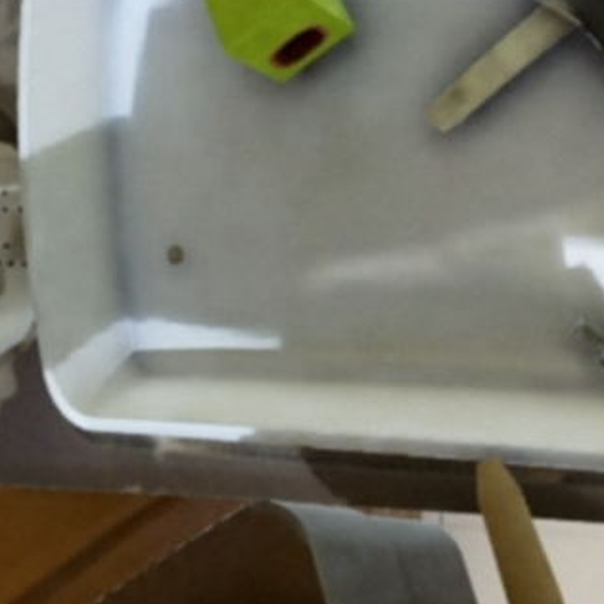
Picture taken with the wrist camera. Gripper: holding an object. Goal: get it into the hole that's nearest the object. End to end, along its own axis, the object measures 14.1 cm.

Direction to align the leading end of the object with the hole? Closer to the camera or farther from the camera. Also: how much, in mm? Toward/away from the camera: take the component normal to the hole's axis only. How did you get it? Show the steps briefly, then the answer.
Leading end at (487, 461), hole at (299, 47)
Gap along the axis ≈ 124.5 mm
Pushed straight in, it lands at (299, 55)
Its miss has a component of 7.5 px farther from the camera
Scale that way ≈ 2.11 px/mm
Offset = 7.5 / 2.11 = 3.6 mm
Answer: 3.6 mm closer
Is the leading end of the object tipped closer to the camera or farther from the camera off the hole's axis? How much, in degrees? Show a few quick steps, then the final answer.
If it were straight, the object would be seen about 89° from end-on
It's seen about 74° from end-on
Its rear end leans 89 - 74 = 15° closer to the camera, so its leading end points farther from the camera
Answer: 15 deg farther
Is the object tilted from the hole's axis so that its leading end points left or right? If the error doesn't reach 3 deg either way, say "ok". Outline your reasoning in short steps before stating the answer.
Leading end at (487, 461)
20 mm back along its center line: (514, 541)
If it were straight, that would be at (523, 538)
The difference has a component of 8.8 px left
At about 4.32 px/mm, that's 8.8 / 4.32 = 2.0 mm
Its rear end leans asin(2.0 / 20) = 6° that way, so its leading end points right
Answer: right
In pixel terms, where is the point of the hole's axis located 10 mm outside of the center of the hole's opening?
(310, 71)
